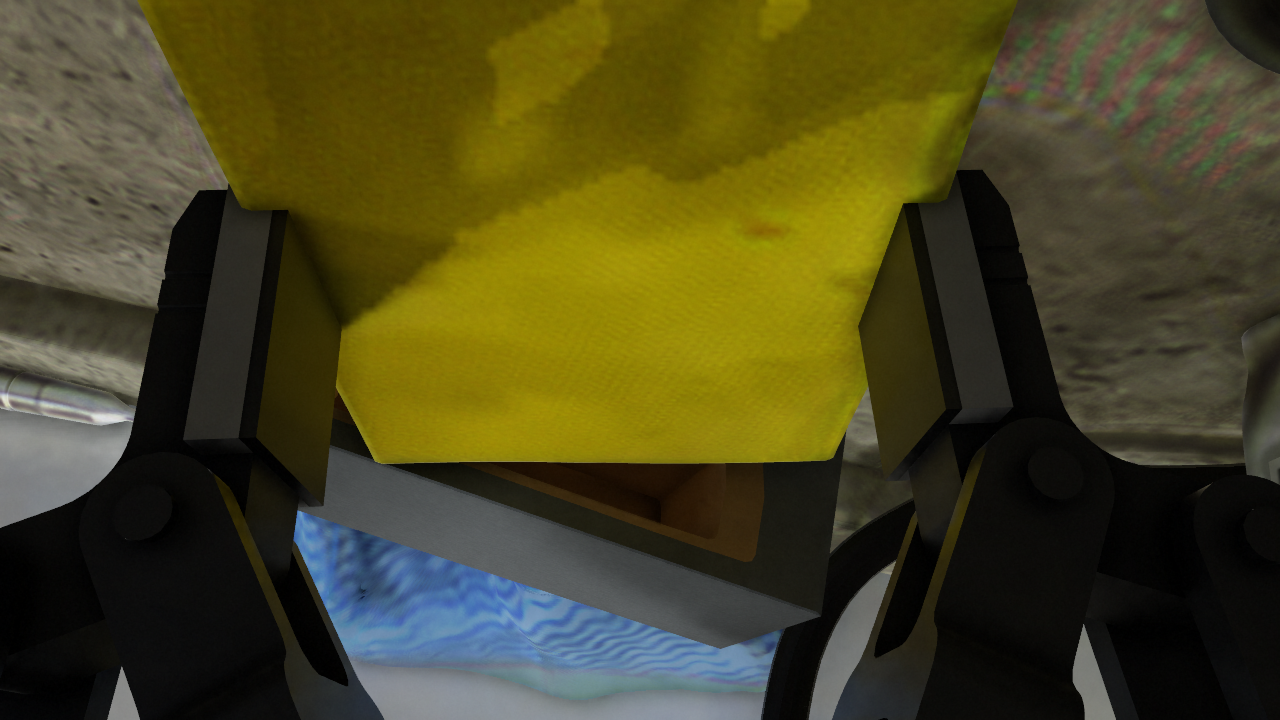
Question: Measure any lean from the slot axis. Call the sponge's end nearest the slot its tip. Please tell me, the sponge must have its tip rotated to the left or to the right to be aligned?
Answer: To the left.

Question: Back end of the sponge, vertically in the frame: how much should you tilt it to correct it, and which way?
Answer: 8°, down

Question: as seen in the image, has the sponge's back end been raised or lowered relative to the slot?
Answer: it's been raised.

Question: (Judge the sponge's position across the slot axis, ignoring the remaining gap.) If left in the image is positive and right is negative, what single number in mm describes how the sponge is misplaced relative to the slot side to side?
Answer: -8.8 mm

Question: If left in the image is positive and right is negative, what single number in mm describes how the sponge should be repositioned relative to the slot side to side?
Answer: +8.8 mm

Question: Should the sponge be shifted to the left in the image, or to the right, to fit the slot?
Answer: It should be shifted to the left.

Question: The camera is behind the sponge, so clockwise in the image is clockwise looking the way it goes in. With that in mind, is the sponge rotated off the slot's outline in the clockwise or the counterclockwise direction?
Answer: It's rotated off in the counterclockwise direction.

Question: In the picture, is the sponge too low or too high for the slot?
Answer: It's too low in the picture.

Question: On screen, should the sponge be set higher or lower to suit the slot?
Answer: higher
